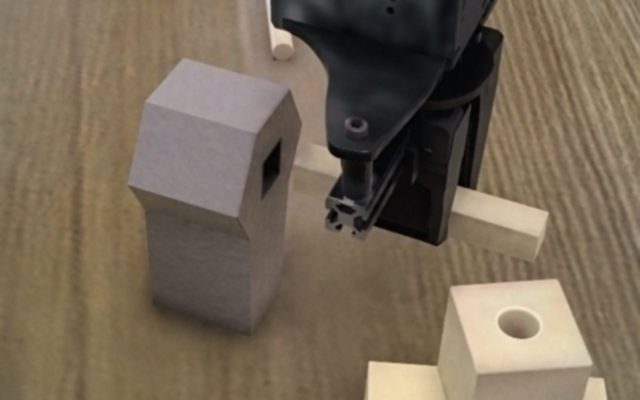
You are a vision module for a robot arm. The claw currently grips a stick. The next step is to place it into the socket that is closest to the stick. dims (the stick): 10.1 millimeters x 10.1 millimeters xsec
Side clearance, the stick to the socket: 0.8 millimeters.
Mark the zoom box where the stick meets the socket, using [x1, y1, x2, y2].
[230, 90, 390, 250]
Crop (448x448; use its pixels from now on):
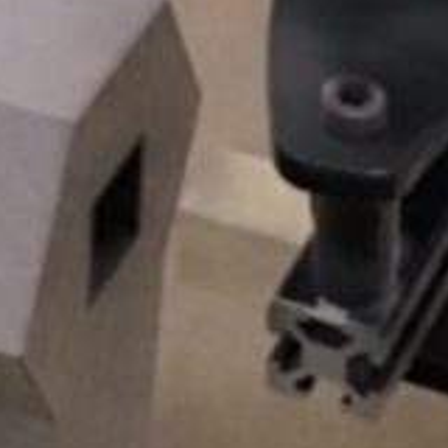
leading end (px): x=196, y=212
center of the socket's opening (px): x=116, y=219
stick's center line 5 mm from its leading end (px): x=243, y=226
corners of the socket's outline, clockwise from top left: x=141, y=140, x=137, y=232, x=91, y=299, x=94, y=206
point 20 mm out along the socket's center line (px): x=304, y=274
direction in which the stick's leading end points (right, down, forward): [-0.92, -0.28, 0.27]
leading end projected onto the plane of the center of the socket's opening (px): x=121, y=191
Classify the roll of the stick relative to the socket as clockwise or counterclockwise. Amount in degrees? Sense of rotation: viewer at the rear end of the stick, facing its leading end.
counterclockwise, 4°
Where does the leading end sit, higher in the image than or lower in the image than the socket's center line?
higher
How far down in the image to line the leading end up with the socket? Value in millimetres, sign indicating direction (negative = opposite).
2.9
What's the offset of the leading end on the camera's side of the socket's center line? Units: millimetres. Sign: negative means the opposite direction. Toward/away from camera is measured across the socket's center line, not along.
0.9
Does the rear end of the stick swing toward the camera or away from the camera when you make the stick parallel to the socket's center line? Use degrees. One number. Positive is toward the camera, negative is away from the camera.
-1
